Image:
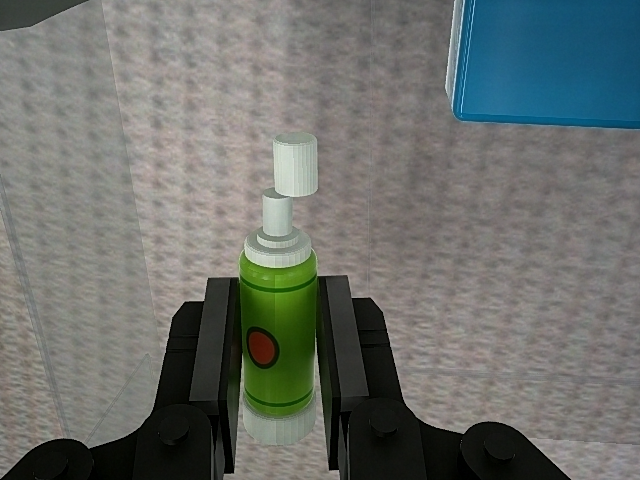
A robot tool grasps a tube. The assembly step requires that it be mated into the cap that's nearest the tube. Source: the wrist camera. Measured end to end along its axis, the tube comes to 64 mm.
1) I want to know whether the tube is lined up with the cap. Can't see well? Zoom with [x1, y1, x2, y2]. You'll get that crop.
[220, 140, 370, 290]
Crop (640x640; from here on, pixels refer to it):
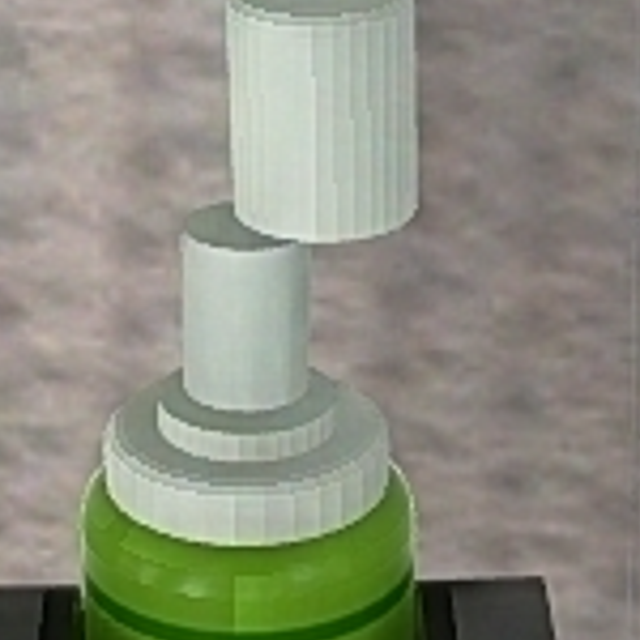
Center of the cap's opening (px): (325, 206)
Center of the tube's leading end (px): (246, 224)
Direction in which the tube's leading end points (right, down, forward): [0.02, -0.89, -0.46]

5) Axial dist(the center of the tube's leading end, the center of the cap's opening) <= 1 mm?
Yes
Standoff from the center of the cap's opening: 0 mm
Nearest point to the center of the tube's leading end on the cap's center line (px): (325, 210)
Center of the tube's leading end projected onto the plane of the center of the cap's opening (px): (246, 221)

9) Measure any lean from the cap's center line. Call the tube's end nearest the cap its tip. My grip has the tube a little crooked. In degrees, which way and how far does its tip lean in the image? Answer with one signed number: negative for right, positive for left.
-2°

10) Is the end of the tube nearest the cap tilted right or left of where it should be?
right

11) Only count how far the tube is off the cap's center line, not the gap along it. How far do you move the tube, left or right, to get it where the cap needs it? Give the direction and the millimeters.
4 mm right

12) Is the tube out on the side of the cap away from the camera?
No

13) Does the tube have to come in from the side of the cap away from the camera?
No
